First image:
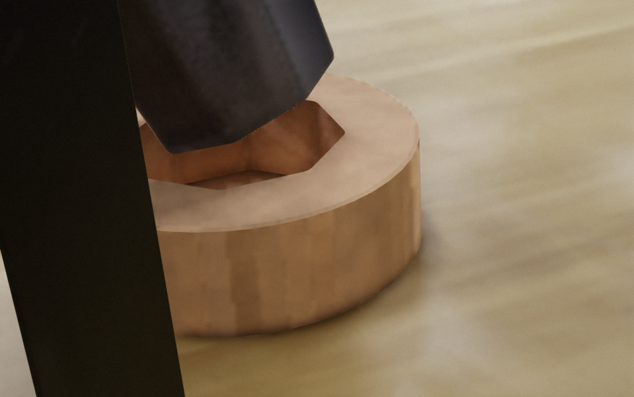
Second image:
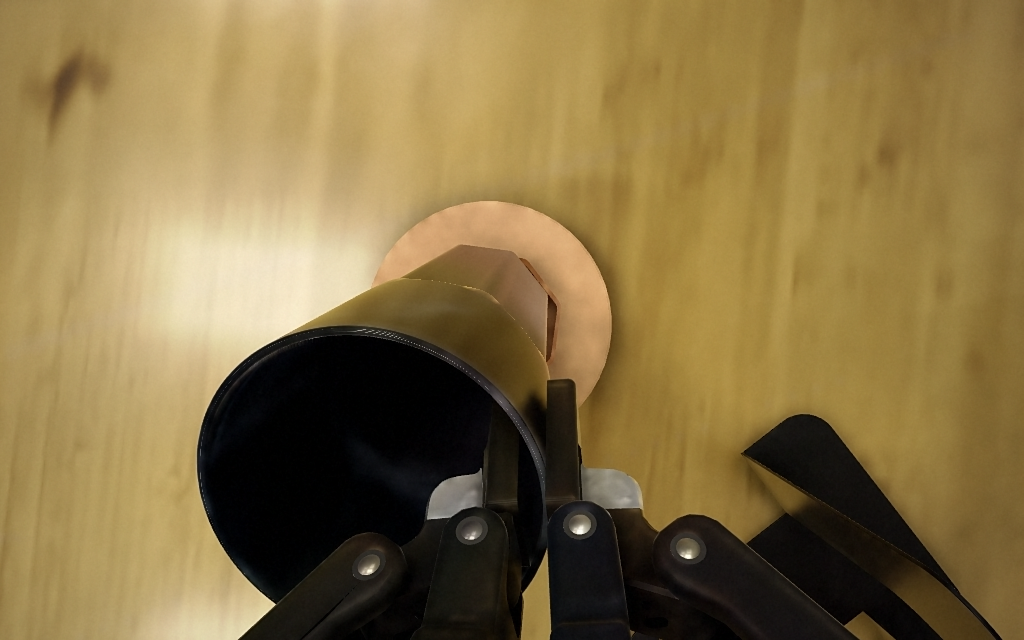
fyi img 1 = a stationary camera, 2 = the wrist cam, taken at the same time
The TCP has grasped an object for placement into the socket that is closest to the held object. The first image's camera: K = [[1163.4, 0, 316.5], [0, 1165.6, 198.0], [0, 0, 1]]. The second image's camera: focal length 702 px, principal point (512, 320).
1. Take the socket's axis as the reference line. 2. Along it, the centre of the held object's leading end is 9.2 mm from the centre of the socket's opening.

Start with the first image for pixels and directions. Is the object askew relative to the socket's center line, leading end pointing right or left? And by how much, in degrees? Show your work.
Leading end at (244, 96)
20 mm back along its center line: (209, 32)
If it were straight, that would be at (236, 24)
The difference has a component of 28.2 px left
At about 3.92 px/mm, that's 28.2 / 3.92 = 7.2 mm
Its tail end leans asin(7.2 / 20) = 21° that way, so its leading end points right
=> 21° right

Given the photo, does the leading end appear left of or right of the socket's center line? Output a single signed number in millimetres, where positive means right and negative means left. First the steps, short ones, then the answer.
Leading end at (244, 96), socket at (232, 137)
Gap along the axis ≈ 9.2 mm
Pushed straight in, it lands at (247, 128)
Its miss has a component of 15.5 px right
Scale that way ≈ 3.77 px/mm
Offset = 15.5 / 3.77 = 4.1 mm
=> 4.1

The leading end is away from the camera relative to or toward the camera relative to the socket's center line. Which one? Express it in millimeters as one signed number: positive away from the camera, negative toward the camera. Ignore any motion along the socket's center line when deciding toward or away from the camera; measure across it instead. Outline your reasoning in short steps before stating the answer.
Leading end at (244, 96), socket at (232, 137)
Gap along the axis ≈ 9.2 mm
Pushed straight in, it lands at (247, 128)
Its miss has a component of 7.0 px away from the camera
Scale that way ≈ 1.57 px/mm
Offset = 7.0 / 1.57 = 4.5 mm
=> 4.5

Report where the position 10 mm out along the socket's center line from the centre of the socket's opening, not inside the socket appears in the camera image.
(228, 102)

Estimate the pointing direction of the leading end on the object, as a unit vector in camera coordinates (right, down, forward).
[0.42, 0.79, 0.46]

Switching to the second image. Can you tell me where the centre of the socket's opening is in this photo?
(488, 323)

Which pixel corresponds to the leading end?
(480, 309)

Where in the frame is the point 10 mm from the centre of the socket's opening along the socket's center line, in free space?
(487, 323)

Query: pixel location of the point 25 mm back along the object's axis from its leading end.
(467, 331)

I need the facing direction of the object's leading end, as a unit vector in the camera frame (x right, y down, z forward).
[0.14, -0.32, 0.94]

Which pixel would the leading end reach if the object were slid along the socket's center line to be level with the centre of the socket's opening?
(482, 310)

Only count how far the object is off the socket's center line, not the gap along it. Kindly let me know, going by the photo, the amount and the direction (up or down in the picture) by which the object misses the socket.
Up, 5.5 mm

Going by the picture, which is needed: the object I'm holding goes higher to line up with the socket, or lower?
lower
